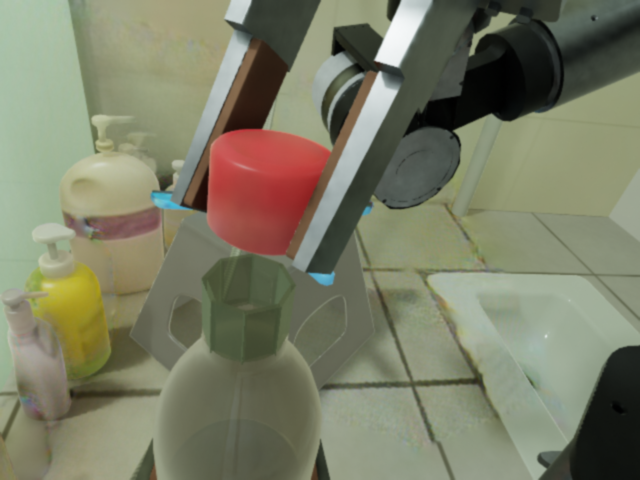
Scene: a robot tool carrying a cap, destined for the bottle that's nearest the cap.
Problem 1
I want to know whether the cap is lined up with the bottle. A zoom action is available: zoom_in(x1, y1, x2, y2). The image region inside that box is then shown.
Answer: zoom_in(120, 90, 410, 380)
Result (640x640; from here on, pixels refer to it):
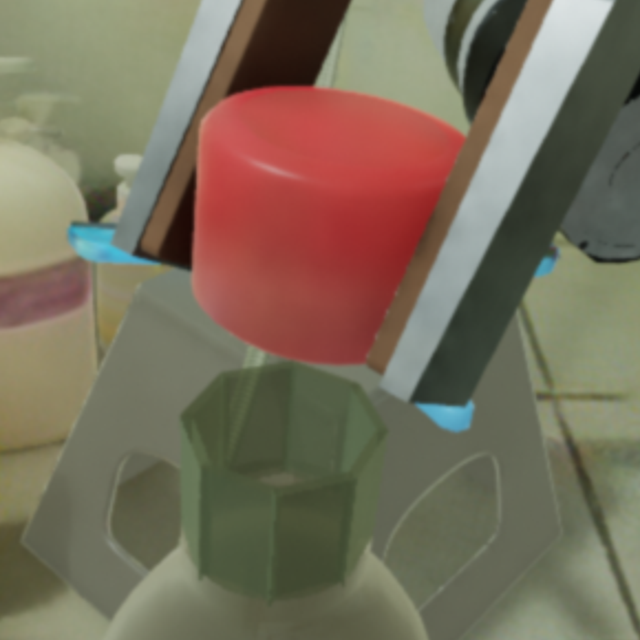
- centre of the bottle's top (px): (285, 421)
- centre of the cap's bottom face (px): (322, 303)
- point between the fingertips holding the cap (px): (289, 316)
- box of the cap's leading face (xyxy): [195, 246, 444, 372]
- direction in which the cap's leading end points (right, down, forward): [-0.17, 0.85, 0.50]
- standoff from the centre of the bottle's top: 14.8 mm
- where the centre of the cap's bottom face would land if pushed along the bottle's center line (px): (312, 396)
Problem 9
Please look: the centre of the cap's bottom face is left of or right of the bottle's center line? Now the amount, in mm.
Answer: 3.2 mm right
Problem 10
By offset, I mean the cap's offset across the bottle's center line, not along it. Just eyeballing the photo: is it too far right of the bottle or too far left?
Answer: It's too far right.
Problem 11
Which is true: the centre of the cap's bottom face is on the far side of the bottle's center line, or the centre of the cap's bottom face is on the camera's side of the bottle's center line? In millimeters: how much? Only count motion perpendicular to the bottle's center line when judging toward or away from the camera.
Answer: 5.5 mm to the far side
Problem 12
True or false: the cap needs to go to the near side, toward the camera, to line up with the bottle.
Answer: True
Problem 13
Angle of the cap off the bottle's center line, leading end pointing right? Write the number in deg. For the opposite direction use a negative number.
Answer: -1.4
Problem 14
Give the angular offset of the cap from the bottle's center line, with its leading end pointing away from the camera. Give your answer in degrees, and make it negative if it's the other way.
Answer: -3.9
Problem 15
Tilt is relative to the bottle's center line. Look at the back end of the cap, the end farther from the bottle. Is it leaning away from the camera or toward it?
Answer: Away
